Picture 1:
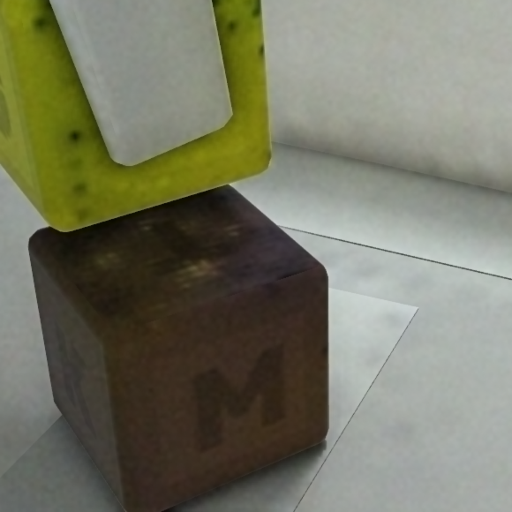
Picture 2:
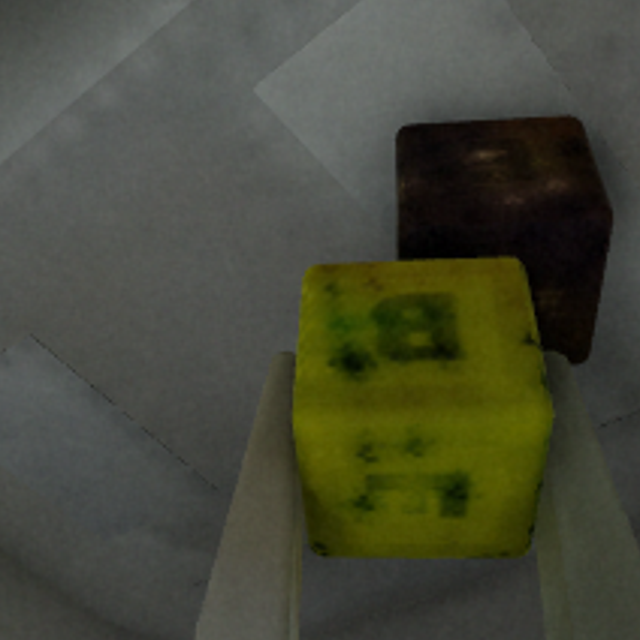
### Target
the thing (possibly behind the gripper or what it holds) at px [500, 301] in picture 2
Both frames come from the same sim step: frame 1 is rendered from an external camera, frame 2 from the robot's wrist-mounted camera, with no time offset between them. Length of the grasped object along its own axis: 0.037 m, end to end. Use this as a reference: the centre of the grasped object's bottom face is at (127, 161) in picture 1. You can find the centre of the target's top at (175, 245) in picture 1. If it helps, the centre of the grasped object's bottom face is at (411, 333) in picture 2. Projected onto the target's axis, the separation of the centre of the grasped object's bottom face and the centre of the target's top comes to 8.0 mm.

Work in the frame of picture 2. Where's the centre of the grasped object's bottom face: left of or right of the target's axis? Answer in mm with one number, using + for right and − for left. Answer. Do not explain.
-16.3
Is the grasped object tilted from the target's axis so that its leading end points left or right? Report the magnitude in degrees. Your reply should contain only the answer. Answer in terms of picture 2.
left, 0.1 degrees
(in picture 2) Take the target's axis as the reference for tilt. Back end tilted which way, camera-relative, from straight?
Away from the camera.
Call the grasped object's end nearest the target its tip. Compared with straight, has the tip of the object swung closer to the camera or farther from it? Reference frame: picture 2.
closer
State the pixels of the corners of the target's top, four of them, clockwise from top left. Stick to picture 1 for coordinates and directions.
(25, 227), (225, 175), (329, 264), (109, 335)
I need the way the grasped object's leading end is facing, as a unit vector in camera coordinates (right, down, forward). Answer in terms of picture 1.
[-0.03, 0.85, 0.52]
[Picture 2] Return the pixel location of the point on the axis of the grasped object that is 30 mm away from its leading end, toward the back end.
(418, 464)
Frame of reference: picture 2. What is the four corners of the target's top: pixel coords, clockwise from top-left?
(402, 225), (615, 216), (587, 369), (403, 372)
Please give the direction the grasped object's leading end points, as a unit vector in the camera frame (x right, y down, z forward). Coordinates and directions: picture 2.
[0.08, -0.71, 0.70]
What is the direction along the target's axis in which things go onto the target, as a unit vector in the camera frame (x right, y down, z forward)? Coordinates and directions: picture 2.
[0.09, -0.68, 0.73]
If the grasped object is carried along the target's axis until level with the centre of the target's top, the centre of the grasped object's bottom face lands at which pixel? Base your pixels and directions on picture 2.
(409, 305)
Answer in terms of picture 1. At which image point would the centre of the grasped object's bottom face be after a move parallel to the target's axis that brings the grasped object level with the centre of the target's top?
(131, 203)
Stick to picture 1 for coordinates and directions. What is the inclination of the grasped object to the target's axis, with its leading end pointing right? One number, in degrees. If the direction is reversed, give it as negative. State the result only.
2.0
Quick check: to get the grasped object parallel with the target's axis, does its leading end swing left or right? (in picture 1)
left
